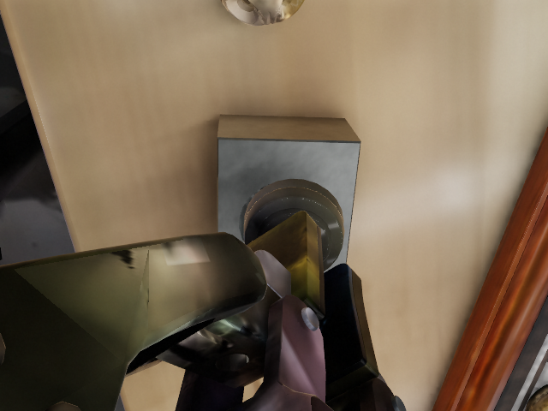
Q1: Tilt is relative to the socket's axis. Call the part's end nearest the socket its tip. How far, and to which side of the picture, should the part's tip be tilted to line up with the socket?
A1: 6° to the left
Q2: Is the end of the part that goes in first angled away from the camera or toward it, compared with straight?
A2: toward
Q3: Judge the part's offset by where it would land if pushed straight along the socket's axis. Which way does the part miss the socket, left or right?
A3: right
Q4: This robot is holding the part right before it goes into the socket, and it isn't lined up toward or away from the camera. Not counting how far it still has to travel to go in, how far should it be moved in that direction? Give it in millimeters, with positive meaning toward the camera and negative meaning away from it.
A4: -10.9 mm
